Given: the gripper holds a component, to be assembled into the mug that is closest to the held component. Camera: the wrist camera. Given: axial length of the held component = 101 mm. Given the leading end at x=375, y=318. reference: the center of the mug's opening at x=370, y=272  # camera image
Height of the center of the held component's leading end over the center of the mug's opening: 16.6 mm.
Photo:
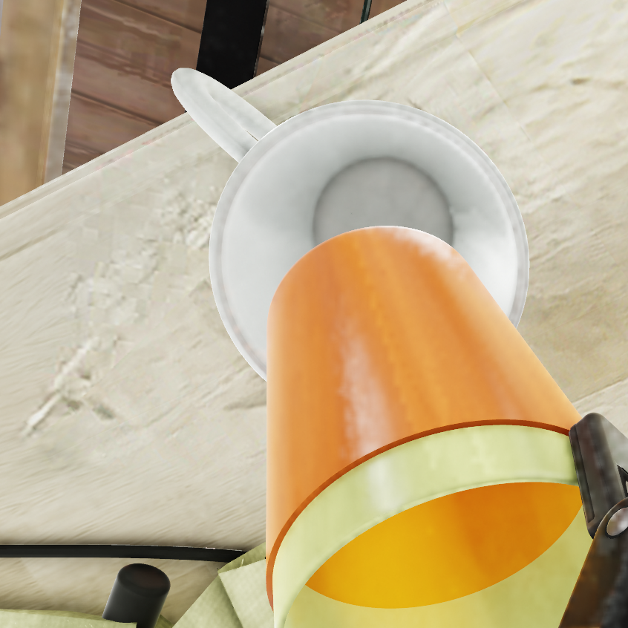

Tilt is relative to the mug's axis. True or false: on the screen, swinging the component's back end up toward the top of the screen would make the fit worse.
False

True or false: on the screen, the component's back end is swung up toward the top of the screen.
False

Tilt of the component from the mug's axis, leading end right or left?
Left

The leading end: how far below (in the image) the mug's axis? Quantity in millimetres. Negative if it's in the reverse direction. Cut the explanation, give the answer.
10.0

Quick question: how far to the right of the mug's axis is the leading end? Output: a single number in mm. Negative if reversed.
1.7

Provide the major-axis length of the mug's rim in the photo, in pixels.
305

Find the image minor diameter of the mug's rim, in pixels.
295

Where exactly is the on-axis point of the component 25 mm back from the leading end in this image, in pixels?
x=394, y=374

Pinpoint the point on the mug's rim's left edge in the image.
x=218, y=273

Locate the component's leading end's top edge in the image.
x=380, y=223

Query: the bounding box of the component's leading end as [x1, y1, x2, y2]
[268, 223, 476, 399]

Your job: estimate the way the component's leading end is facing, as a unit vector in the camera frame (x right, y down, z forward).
[-0.26, -0.68, 0.69]

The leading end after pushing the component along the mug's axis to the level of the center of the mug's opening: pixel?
x=377, y=306
